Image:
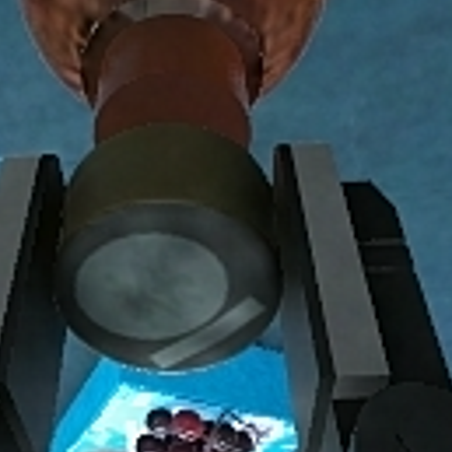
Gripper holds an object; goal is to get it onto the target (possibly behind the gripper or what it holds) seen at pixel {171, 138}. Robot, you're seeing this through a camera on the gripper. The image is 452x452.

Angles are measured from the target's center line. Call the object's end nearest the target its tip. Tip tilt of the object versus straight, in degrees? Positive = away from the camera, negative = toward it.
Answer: +10°
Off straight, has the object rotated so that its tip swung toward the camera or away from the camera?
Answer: Away from the camera
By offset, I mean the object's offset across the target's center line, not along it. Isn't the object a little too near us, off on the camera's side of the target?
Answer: No
